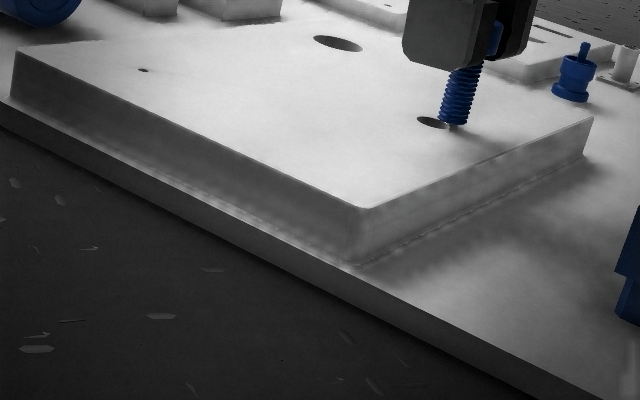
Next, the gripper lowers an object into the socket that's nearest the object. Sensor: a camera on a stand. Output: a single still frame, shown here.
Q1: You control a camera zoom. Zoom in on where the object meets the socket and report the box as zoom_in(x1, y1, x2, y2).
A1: zoom_in(400, 50, 520, 170)
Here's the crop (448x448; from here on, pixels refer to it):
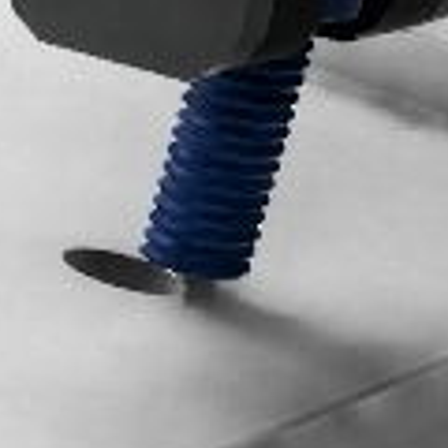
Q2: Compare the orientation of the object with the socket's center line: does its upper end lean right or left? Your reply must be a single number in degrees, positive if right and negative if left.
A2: -1
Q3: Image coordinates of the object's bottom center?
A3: (193, 263)
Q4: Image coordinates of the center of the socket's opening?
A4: (124, 270)
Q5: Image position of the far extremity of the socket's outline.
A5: (129, 254)
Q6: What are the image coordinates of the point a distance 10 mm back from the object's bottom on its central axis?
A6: (230, 132)
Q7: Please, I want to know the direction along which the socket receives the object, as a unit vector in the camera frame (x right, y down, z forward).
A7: [-0.23, 0.90, 0.36]
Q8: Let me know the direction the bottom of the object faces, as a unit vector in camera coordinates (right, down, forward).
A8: [-0.22, 0.91, 0.35]
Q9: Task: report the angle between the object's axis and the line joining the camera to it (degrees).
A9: 75
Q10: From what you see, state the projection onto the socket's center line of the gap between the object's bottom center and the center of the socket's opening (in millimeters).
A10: 2
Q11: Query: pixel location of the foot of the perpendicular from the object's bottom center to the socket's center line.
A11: (131, 246)
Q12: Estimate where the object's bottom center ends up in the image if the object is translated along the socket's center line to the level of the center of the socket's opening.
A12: (186, 287)
